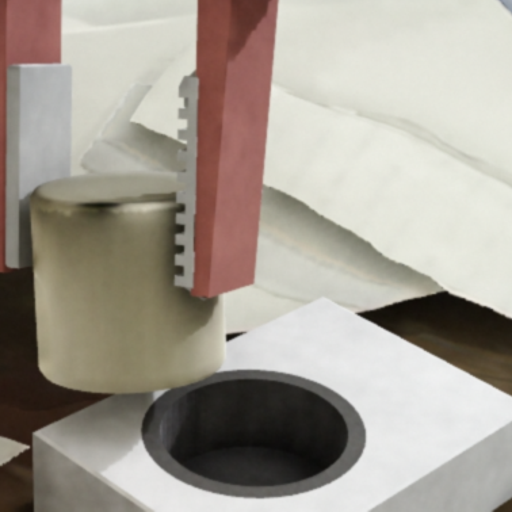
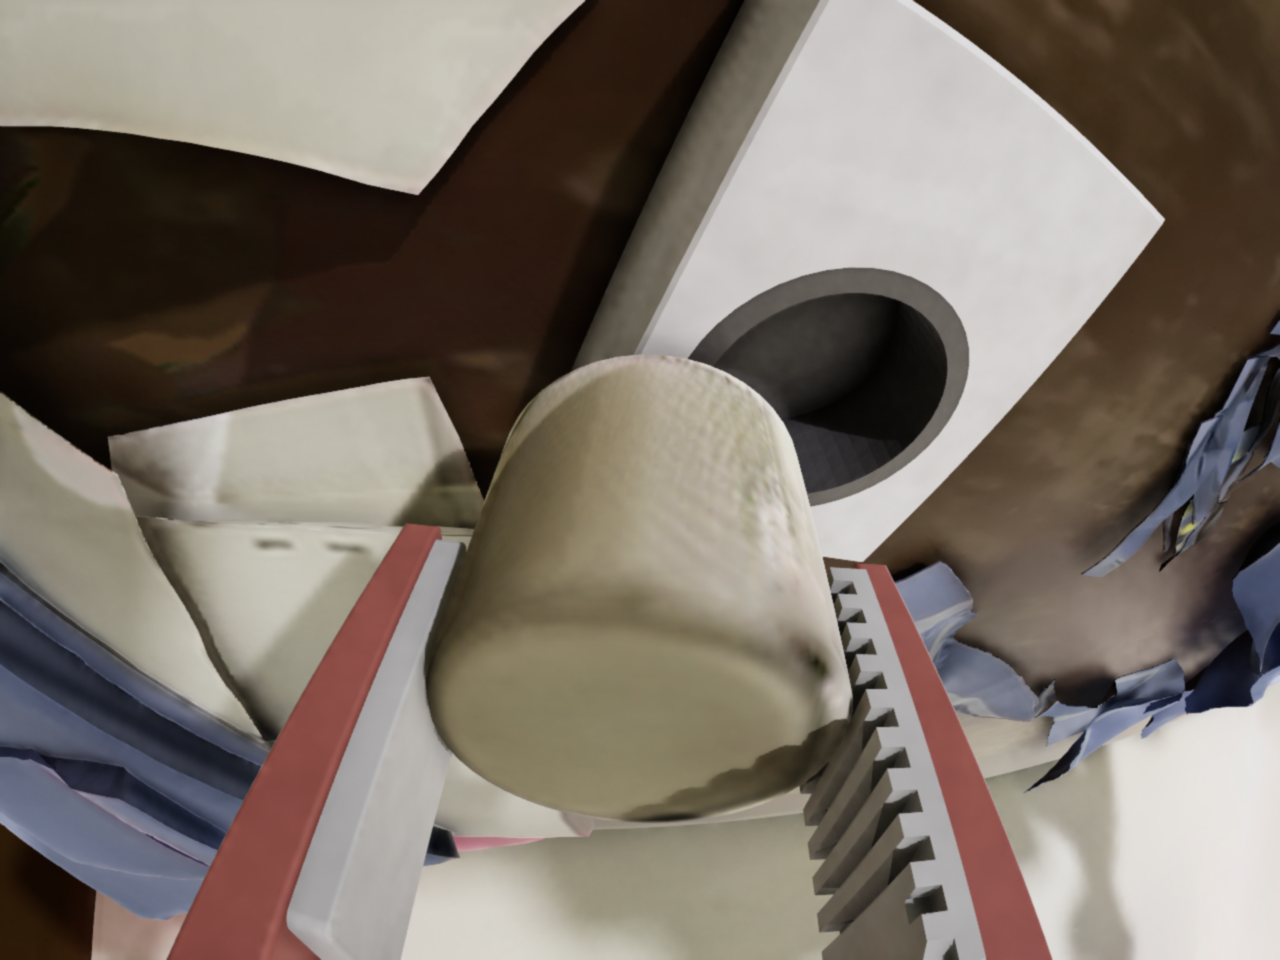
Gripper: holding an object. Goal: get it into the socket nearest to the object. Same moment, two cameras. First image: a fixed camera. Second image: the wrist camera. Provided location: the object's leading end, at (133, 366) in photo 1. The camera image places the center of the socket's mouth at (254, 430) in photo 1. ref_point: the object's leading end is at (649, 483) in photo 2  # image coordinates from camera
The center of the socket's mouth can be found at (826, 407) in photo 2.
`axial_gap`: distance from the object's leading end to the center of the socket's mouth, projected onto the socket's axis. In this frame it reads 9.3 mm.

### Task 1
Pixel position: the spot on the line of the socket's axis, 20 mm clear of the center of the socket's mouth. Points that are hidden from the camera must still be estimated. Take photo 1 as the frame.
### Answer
(259, 347)

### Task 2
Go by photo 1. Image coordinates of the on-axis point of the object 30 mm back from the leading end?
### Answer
(128, 224)

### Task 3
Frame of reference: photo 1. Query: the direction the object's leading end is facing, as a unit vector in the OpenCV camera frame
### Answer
[-0.01, 0.97, 0.24]

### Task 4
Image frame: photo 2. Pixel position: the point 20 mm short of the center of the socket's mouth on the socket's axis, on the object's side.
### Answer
(874, 516)

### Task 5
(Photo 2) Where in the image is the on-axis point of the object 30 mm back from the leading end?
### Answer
(639, 676)

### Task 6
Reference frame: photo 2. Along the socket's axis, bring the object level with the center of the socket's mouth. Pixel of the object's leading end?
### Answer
(641, 432)

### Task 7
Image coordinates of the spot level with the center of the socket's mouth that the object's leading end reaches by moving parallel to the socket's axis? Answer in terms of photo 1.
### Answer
(133, 403)

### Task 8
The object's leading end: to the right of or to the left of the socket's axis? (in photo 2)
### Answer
left

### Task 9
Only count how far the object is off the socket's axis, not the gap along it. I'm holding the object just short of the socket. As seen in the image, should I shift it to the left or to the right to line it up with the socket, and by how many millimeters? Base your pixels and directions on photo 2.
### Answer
To the right, 25.9 mm

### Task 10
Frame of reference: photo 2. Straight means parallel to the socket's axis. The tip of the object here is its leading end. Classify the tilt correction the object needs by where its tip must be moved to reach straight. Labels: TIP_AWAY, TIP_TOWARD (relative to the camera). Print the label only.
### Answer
TIP_TOWARD

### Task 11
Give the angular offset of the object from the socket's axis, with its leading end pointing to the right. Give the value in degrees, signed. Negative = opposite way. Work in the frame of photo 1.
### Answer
4

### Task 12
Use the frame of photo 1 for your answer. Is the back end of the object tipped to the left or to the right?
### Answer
left

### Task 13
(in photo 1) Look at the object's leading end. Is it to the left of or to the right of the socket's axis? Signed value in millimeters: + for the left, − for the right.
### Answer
25.2
